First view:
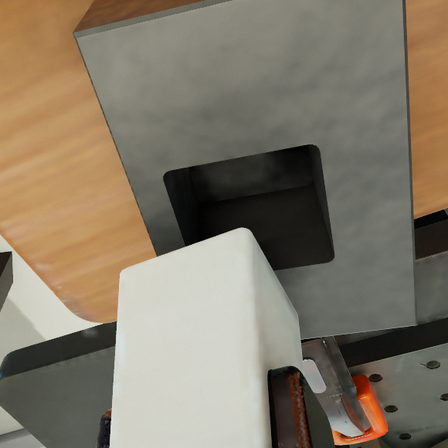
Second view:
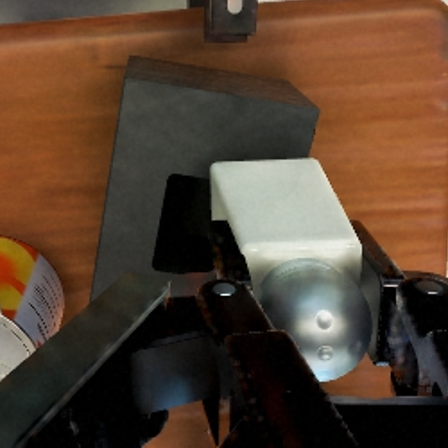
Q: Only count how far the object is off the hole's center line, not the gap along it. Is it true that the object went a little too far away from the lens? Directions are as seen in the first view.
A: Yes
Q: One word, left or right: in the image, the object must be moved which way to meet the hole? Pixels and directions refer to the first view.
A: right
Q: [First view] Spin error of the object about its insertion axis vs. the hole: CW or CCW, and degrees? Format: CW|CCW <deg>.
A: CCW 12
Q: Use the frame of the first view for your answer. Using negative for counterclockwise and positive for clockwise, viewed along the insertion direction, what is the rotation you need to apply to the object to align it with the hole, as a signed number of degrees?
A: +12°
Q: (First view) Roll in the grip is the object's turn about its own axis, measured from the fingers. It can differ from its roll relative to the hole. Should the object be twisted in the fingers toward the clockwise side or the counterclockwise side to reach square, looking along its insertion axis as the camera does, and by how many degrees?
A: the clockwise side, 2 degrees
